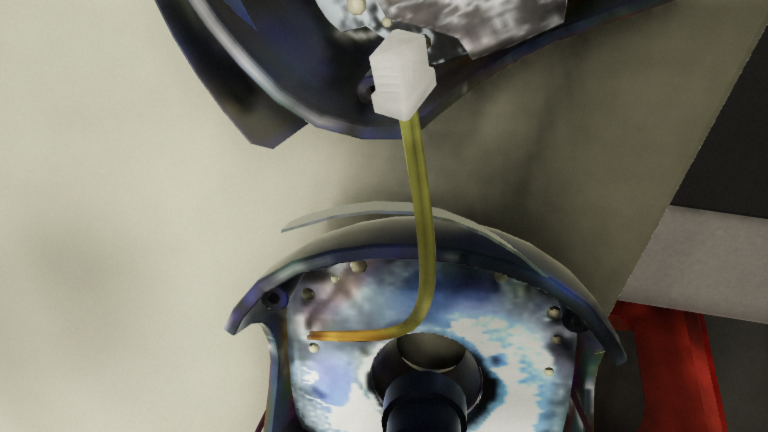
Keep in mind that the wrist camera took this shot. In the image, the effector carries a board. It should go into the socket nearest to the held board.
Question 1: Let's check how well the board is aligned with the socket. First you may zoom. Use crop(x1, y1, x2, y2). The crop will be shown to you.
crop(330, 232, 530, 432)
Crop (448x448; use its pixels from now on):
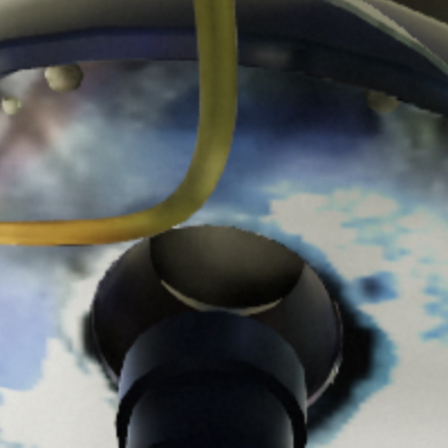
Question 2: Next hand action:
Tilt the board's back end 4° left and 2° towards the camera, pivoting on its leading end. Shift the board 2.6 mm away from the camera. Then guide it straight in.
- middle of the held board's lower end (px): [212, 380]
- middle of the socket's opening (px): [215, 333]
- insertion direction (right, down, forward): [0.14, -0.39, 0.91]
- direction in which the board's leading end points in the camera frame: [0.09, -0.43, 0.90]
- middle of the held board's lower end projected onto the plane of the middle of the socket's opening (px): [222, 312]
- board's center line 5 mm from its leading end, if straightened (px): [207, 418]
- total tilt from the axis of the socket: 4°
